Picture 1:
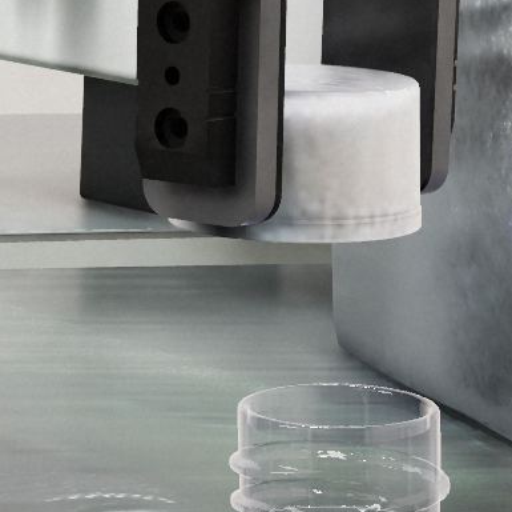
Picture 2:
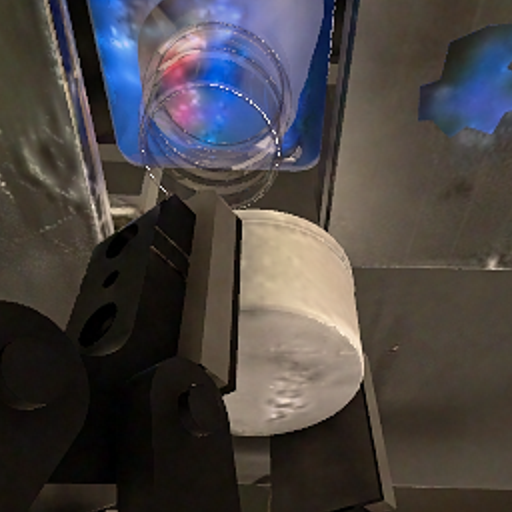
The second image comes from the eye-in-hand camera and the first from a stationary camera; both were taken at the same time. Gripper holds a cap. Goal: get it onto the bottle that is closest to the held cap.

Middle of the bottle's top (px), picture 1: (339, 404)
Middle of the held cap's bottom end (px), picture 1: (294, 222)
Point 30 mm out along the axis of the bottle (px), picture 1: (346, 225)
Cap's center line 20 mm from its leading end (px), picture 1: (297, 98)
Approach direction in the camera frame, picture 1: [-0.04, 0.98, 0.18]
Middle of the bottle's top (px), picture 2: (211, 155)
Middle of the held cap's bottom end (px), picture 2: (253, 288)
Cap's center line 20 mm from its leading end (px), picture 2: (254, 367)
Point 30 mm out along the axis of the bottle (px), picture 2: (204, 237)
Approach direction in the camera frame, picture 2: [-0.03, -0.72, 0.69]
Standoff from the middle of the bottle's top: 32.2 mm
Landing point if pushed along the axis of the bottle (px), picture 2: (252, 198)
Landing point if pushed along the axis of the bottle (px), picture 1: (287, 418)
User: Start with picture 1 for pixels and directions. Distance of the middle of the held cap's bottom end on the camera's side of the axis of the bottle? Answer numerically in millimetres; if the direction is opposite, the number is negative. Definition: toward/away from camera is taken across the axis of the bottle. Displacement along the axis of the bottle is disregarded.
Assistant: +12.7
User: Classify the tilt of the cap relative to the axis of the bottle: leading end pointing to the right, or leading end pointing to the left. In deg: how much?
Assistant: Right, 1 degree
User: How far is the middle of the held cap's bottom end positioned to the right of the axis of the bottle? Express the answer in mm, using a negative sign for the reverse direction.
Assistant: -8.4
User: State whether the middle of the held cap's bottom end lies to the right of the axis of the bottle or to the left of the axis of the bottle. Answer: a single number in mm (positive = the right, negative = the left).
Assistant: -8.4
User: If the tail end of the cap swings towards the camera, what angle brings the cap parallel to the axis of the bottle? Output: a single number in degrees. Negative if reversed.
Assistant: 0
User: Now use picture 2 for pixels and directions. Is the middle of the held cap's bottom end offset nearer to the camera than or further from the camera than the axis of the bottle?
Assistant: Further
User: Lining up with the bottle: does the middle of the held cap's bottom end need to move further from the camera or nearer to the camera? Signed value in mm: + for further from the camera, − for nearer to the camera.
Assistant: -11.4
